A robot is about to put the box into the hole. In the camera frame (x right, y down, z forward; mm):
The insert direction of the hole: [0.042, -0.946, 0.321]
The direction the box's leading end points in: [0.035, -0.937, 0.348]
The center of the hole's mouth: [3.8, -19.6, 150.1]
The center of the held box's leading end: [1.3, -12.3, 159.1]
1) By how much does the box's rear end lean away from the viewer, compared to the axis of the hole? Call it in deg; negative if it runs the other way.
-2
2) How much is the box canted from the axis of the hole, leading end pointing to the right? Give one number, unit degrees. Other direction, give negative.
0
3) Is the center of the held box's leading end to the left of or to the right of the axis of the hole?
Left
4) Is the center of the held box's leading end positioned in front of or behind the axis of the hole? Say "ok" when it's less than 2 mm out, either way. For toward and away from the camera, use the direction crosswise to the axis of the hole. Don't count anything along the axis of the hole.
Behind
